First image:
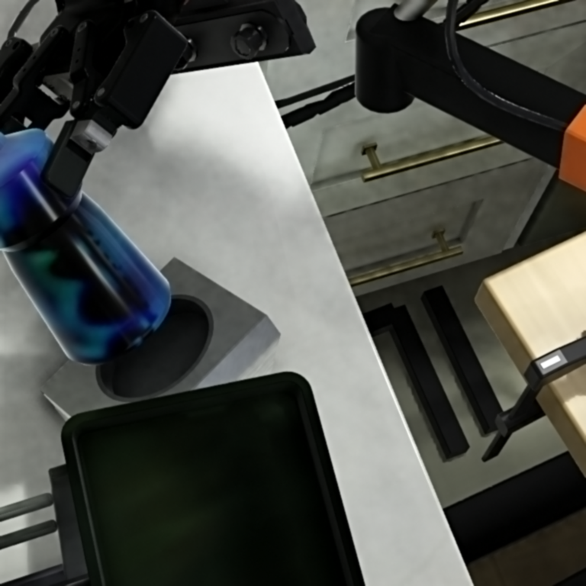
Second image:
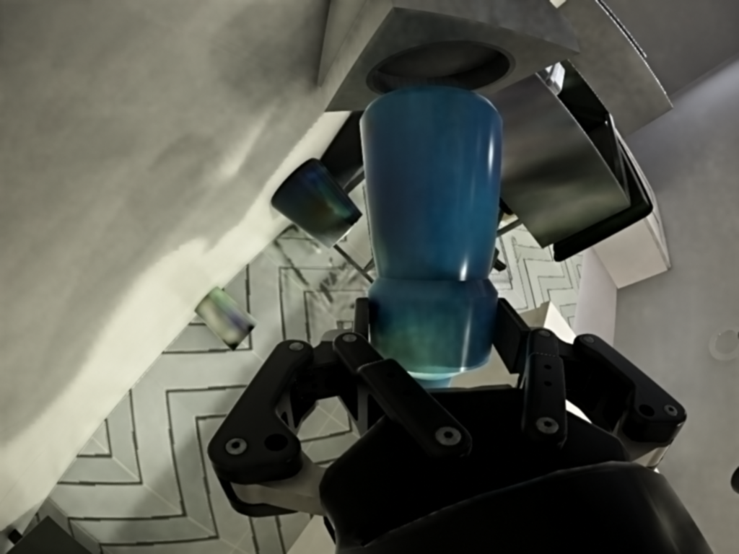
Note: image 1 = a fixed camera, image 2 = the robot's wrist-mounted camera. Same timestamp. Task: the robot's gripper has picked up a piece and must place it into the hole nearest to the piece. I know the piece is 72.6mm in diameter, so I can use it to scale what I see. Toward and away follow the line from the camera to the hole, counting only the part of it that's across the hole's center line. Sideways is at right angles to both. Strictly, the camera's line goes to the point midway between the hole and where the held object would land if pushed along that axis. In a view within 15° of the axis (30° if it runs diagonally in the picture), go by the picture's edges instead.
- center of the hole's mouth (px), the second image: (441, 74)
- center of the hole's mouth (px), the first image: (153, 347)
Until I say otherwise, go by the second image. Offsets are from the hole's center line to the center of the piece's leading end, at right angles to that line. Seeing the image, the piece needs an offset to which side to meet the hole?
The right
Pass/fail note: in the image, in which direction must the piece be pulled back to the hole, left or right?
Right
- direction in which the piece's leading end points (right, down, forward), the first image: [0.49, 0.72, 0.50]
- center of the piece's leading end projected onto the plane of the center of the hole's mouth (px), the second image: (423, 77)
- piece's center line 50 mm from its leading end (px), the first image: (73, 261)
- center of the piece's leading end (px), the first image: (122, 324)
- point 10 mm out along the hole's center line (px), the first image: (145, 336)
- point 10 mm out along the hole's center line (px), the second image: (444, 91)
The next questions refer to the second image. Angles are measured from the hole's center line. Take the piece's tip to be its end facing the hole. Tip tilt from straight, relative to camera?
8° away from the camera.
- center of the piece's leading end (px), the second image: (430, 115)
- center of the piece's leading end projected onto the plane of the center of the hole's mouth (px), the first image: (141, 347)
